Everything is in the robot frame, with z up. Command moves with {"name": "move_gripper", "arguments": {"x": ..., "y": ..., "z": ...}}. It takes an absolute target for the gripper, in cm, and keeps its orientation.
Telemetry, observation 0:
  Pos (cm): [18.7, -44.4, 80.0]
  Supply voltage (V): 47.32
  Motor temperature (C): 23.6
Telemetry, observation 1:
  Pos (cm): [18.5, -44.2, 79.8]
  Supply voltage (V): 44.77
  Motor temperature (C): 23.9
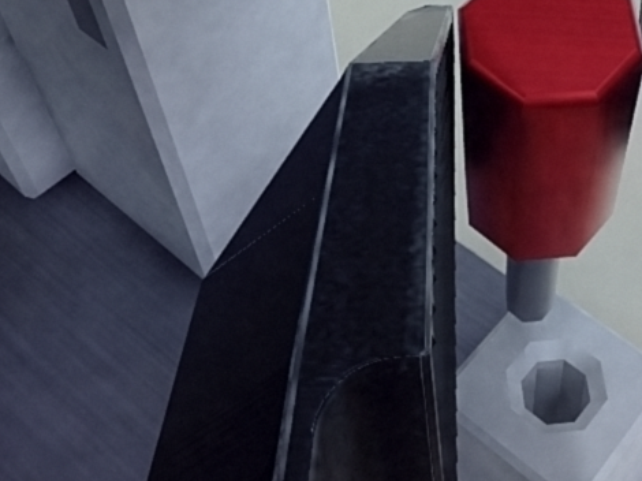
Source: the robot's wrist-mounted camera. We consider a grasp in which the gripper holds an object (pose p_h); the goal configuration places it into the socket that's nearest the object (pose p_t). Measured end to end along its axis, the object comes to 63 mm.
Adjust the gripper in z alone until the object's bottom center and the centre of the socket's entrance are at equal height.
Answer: {"name": "move_gripper", "arguments": {"x": 18.5, "y": -44.2, "z": 79.0}}

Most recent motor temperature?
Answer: 23.9 C

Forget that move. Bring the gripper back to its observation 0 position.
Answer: {"name": "move_gripper", "arguments": {"x": 18.7, "y": -44.4, "z": 80.0}}
